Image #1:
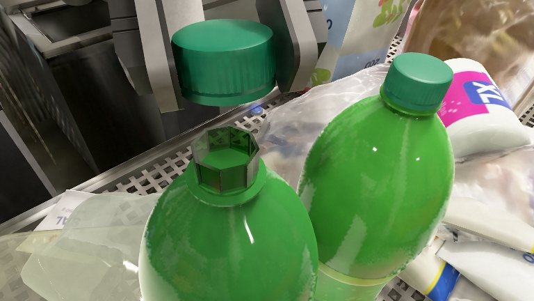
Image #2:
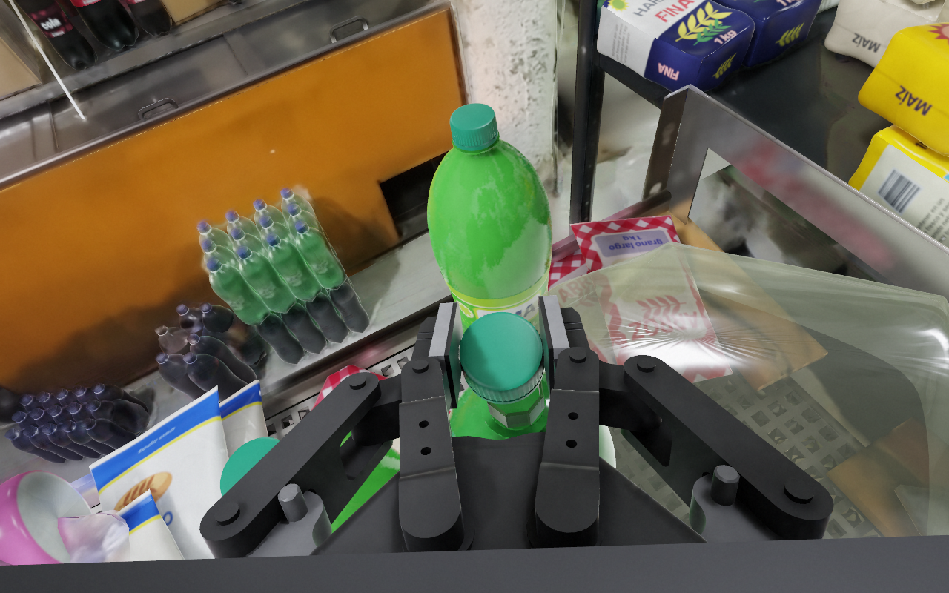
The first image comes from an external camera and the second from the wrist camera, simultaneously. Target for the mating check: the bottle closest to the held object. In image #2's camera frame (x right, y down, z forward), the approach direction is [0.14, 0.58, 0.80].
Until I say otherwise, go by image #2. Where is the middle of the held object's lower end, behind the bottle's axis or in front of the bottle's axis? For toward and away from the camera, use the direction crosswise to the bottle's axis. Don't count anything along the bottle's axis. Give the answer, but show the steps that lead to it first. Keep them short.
Image #2: leading end at (503, 363), bottle at (513, 388)
Image #1: leading end at (227, 82), bottle at (225, 146)
Let g be the gap along the axis, d the offset away from image #2's camera, and s the offset to the right in image #2
s ≈ -2.5 mm
In image #2 it looks 9.9 mm out along the axis: 0.43 g + 0.9 d + 0.01 s = 9.9
In image #1 it looks 20.5 mm out along the axis: 0.71 g - 0.68 d - 0.19 s = 20.5
Solving: g = 26.6 mm, d = -1.7 mm
Answer: In front

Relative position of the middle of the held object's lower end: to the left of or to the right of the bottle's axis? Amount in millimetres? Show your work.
Leading end at (503, 363), bottle at (513, 388)
Gap along the axis ≈ 26.6 mm
Pushed straight on, it lands at (509, 393)
Its miss has a component of 5.7 px to the left
Scale that way ≈ 2.34 px/mm
Offset = 5.7 / 2.34 = 2.4 mm
Answer: Left, 2.4 mm

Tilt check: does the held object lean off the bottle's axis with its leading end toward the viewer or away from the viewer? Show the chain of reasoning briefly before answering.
If it were straight, the held object would be seen about 29° from end-on
It's seen about 19° from end-on
Its rear end leans 29 - 19 = 10° toward the viewer, so its leading end points away from the viewer
Answer: Away
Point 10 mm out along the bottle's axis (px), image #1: (224, 126)
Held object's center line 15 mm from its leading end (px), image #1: (223, 36)
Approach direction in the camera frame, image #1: [-0.05, 0.70, 0.71]
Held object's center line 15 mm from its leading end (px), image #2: (500, 350)
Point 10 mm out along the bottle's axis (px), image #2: (512, 378)
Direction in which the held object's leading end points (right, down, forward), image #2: [0.11, 0.44, 0.89]
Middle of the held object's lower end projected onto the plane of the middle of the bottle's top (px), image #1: (229, 141)
